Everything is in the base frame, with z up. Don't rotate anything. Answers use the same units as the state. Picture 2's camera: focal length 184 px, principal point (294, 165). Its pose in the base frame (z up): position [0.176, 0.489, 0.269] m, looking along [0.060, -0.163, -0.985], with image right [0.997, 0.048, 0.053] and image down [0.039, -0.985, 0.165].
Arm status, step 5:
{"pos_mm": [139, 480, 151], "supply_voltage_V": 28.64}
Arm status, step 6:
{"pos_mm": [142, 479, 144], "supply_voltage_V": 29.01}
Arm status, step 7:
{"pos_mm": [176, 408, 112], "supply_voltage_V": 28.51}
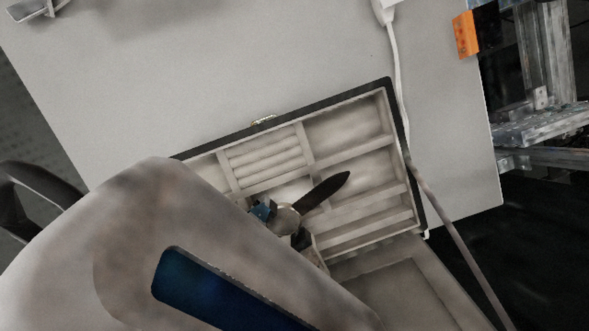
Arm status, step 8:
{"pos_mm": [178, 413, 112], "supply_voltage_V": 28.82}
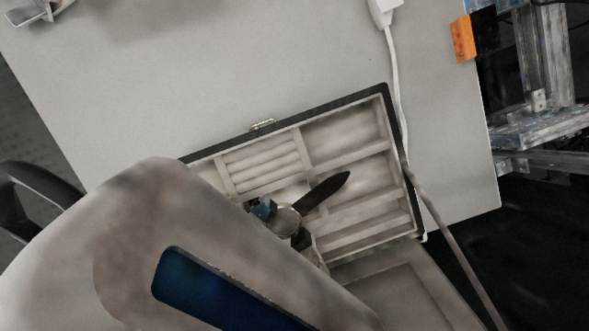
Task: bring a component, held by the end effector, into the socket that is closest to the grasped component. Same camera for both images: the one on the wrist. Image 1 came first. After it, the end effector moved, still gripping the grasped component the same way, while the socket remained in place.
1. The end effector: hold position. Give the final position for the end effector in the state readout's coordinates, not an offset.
[178, 413, 112]
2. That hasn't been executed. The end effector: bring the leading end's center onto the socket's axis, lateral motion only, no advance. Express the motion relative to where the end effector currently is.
[0, 1, 0]
